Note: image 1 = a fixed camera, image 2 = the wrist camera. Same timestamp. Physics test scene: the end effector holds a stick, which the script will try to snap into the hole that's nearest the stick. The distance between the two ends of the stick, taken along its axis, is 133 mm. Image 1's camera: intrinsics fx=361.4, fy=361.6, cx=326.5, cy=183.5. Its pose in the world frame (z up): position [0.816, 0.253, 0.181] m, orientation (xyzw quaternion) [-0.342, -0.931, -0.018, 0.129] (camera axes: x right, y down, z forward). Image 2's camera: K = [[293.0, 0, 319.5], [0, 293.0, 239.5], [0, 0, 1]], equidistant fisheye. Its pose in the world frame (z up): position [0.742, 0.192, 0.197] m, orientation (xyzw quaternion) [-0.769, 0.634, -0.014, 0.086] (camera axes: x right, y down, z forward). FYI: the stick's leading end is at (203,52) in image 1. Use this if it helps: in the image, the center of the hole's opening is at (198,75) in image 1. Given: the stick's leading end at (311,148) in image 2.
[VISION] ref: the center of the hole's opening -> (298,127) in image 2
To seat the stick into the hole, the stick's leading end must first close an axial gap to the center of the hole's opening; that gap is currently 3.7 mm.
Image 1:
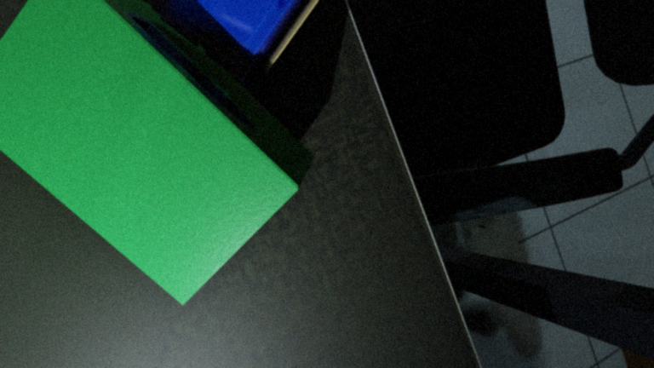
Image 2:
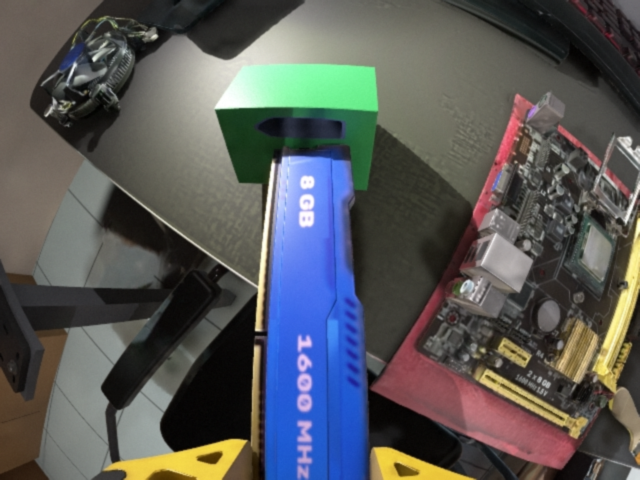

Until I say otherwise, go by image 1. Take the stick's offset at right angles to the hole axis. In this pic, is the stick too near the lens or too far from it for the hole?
Too far
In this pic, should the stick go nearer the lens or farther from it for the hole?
Nearer
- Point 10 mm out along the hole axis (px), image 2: (294,142)
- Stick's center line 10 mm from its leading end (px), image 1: (225,20)
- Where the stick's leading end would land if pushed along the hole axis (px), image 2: (312,143)
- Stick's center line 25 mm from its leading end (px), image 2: (310,192)
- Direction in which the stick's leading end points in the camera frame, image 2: [-0.01, -0.87, 0.49]
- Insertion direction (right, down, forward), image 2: [0.11, -0.85, 0.52]
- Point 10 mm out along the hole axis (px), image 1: (224,44)
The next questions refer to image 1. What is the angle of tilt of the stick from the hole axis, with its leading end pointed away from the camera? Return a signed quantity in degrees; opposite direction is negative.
-4.0
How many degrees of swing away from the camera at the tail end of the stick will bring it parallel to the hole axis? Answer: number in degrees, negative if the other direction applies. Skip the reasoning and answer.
-4.0
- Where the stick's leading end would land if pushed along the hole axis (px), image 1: (195,63)
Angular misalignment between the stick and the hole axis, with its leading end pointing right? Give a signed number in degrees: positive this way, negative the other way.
5.5
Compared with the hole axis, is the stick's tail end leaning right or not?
No
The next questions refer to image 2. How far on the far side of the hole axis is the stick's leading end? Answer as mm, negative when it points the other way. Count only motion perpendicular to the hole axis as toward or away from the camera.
7
